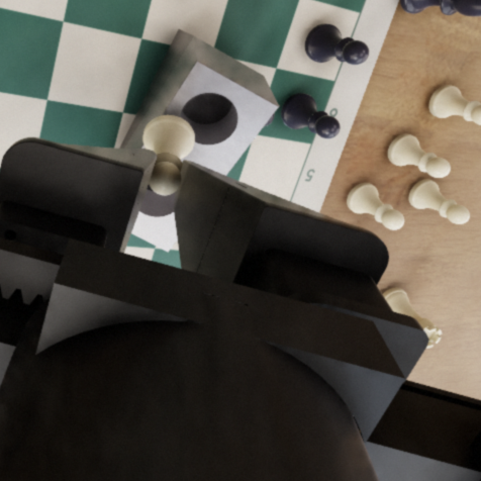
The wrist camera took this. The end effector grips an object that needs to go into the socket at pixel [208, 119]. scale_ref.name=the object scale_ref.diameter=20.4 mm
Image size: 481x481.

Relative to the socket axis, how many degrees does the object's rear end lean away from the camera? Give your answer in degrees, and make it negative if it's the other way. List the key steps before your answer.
If it were straight, the object would be seen about 27° from end-on
It's seen about 34° from end-on
Its rear end leans 34 - 27 = 7° farther from the camera, so its leading end points closer to the camera
Answer: +7
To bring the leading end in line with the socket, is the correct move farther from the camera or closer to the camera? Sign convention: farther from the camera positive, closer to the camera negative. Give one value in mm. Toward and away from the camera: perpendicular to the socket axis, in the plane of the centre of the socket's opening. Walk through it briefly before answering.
Leading end at (169, 135), socket at (208, 119)
Gap along the axis ≈ 1.7 mm
Pushed straight in, it lands at (169, 133)
Its miss has a component of 12.8 px farther from the camera
Scale that way ≈ 2.26 px/mm
Offset = 12.8 / 2.26 = 5.7 mm
Answer: -5.7
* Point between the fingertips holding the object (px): (168, 165)
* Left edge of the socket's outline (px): (179, 120)
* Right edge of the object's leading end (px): (194, 135)
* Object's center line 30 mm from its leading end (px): (163, 184)
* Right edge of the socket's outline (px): (238, 118)
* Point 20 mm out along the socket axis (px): (212, 143)
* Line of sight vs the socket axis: 25 deg
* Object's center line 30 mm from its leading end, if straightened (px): (167, 175)
